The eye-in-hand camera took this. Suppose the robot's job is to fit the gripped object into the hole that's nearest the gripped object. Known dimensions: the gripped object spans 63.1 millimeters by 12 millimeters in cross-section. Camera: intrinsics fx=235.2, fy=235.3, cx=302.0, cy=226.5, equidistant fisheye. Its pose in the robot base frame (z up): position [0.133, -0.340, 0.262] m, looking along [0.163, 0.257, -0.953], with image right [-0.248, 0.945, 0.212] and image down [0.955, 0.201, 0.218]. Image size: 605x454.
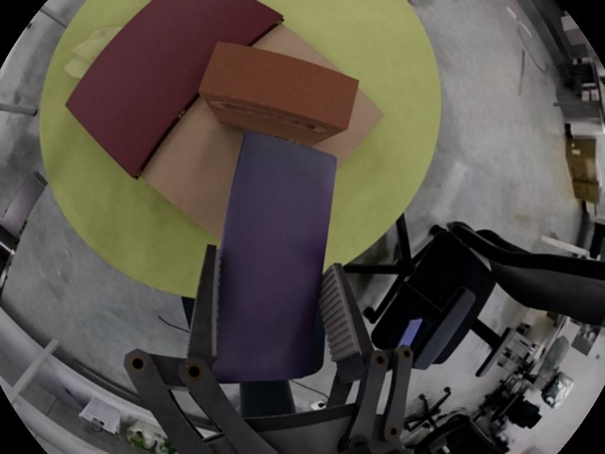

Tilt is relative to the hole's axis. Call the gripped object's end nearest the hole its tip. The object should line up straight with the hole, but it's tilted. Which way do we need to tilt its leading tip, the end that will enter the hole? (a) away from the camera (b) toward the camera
b
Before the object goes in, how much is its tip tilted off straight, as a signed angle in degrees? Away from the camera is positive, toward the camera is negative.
+16°
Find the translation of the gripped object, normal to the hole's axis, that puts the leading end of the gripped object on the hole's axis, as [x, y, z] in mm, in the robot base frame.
[0.0, -19.7, -4.4]
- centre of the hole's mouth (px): [268, 115]
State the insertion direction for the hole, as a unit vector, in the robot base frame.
[-1.00, 0.00, 0.00]
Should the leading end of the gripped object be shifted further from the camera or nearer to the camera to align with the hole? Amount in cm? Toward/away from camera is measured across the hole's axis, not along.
Can't tell exactly from this view: probably between 0.00 cm and 1.10 cm further. I'd look again from closer, or from another side.
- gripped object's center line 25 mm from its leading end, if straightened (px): [282, 181]
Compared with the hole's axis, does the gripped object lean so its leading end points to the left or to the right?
left
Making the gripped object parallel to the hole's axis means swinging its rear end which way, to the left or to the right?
left
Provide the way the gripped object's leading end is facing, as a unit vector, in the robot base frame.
[-0.96, -0.04, -0.29]
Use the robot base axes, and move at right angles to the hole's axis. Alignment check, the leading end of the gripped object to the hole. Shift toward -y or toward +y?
-y
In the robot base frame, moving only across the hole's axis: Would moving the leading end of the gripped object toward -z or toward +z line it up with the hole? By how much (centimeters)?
Unclear from this view: somewhere between 0.60 cm -z and 0.50 cm +z. A closer look or another angle would help.
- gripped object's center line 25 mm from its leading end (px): [286, 180]
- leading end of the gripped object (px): [292, 143]
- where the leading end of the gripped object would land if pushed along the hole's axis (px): [298, 121]
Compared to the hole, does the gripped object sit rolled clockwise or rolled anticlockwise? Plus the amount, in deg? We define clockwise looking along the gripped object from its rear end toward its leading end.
9 degrees clockwise
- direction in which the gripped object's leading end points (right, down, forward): [0.14, -0.98, 0.11]
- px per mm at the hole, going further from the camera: 0.4
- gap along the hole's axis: 1.50 cm
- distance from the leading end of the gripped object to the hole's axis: 2.02 cm
